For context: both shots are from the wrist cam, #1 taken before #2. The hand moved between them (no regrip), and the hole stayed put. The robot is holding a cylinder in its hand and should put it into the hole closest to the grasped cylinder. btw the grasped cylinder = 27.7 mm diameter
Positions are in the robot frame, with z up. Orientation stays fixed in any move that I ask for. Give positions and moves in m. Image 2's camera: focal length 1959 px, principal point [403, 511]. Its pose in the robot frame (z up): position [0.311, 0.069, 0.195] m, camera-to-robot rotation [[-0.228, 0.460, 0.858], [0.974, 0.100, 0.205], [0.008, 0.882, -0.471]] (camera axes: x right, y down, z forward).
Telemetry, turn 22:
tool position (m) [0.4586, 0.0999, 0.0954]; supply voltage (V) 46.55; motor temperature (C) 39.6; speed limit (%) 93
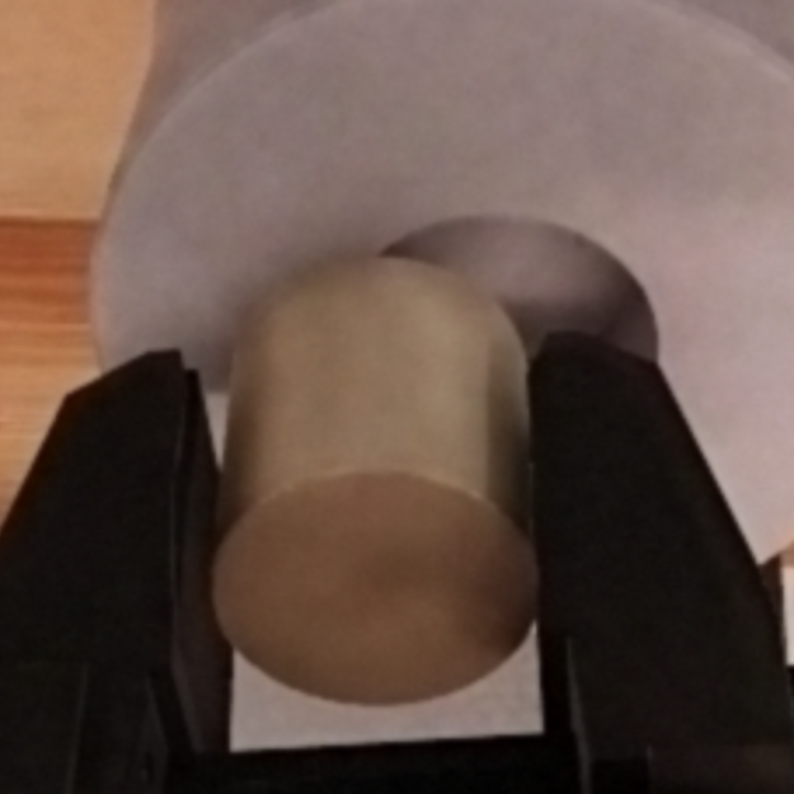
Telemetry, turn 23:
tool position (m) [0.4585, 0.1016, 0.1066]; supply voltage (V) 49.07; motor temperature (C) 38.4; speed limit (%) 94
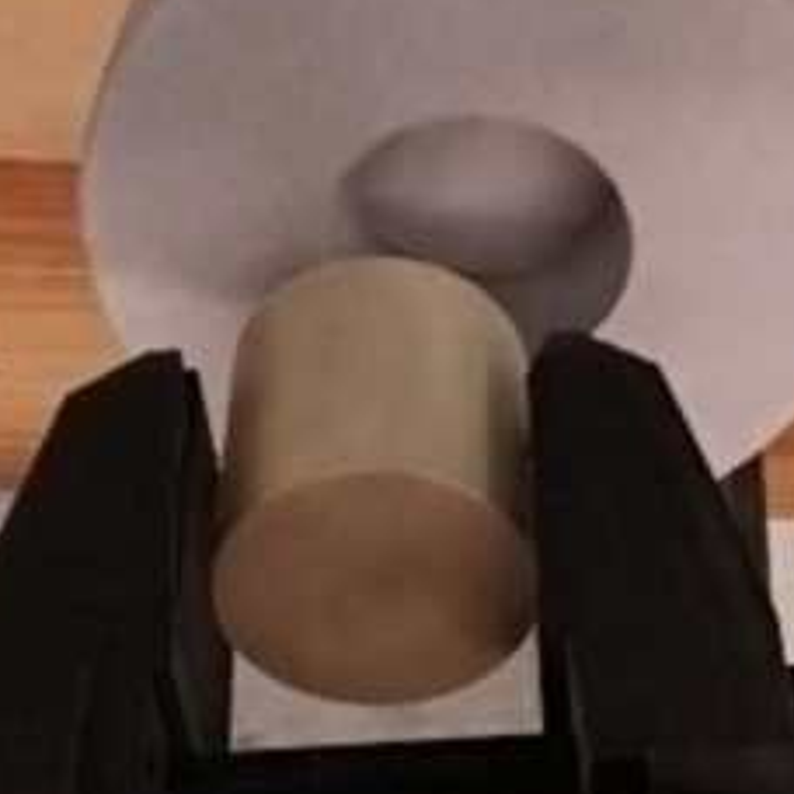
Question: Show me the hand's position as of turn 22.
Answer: [0.4586, 0.0999, 0.0954]

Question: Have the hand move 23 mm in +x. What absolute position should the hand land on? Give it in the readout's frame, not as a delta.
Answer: [0.4815, 0.1016, 0.1066]
